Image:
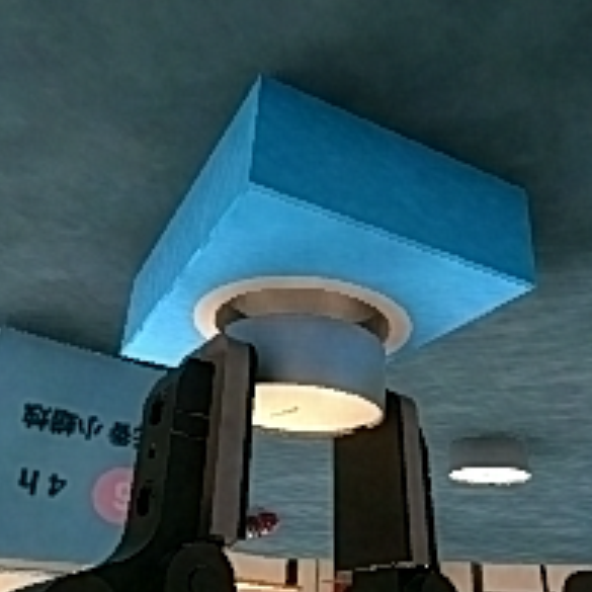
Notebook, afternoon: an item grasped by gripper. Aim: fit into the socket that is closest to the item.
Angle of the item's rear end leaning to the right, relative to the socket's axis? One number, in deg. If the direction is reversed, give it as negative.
0

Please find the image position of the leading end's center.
(300, 348)

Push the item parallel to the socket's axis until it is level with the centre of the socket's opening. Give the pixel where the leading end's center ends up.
(301, 332)

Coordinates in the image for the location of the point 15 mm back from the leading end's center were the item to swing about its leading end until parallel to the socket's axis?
(296, 413)

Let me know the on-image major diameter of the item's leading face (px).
170 px

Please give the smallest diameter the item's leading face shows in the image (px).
65 px

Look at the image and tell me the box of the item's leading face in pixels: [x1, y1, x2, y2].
[216, 312, 385, 377]

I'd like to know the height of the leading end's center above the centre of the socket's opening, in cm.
0.41 cm

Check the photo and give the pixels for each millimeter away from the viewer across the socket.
1.8

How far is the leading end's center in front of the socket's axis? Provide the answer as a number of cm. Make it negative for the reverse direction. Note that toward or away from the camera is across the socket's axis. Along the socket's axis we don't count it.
-0.19

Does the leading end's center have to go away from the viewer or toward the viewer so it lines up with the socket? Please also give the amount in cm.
Toward, 0.19 cm

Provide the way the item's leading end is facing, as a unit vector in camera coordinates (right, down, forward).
[0.06, -0.90, 0.42]

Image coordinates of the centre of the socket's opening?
(302, 328)

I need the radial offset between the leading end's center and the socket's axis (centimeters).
0.19 cm
